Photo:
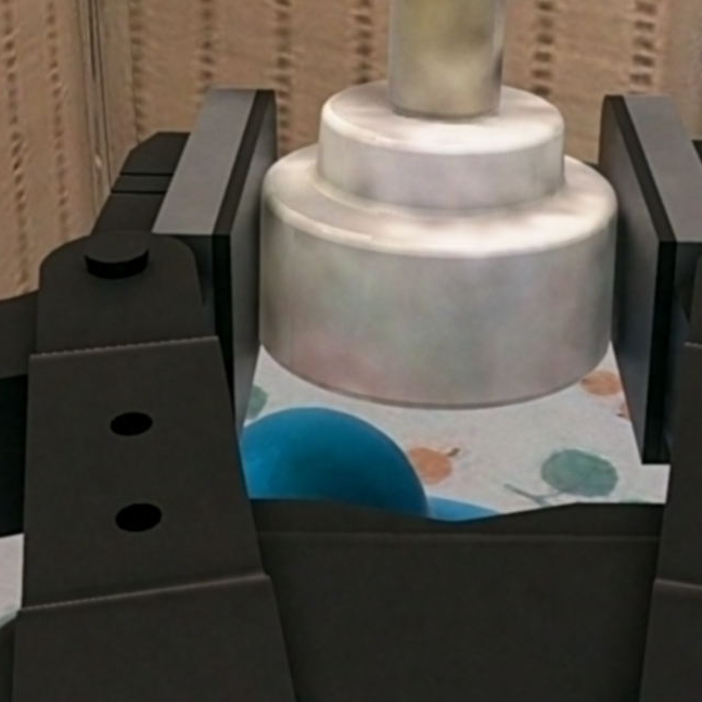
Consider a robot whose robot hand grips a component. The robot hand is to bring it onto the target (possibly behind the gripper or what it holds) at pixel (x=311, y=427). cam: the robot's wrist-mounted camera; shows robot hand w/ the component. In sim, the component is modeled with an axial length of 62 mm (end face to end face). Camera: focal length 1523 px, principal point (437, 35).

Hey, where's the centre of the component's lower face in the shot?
(432, 332)
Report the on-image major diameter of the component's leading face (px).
354 px
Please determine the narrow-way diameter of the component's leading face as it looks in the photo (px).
148 px
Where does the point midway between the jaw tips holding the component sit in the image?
(438, 197)
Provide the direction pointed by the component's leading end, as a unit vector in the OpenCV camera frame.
[-0.05, 0.97, 0.23]
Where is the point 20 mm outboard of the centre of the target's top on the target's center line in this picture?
(316, 273)
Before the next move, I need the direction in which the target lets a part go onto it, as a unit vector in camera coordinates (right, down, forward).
[-0.05, 0.95, 0.30]
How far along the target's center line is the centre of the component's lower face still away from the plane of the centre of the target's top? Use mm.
22.7 mm
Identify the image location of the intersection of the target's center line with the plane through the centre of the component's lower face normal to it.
(316, 252)
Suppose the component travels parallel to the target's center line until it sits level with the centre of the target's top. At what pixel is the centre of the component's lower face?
(422, 522)
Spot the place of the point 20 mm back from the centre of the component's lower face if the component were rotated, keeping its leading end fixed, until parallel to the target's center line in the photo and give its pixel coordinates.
(442, 151)
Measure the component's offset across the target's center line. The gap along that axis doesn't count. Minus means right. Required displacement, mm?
12.9 mm
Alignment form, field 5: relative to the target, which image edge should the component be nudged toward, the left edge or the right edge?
Left edge
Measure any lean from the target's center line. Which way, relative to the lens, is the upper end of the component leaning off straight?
Away from the lens
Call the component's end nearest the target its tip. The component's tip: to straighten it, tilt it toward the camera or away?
Away, by 4°.
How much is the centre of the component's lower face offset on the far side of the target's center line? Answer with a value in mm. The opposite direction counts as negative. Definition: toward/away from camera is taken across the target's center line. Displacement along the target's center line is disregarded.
-17.9
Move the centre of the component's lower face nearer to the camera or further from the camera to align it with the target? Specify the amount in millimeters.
further, 17.9 mm
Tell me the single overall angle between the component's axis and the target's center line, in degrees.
4°
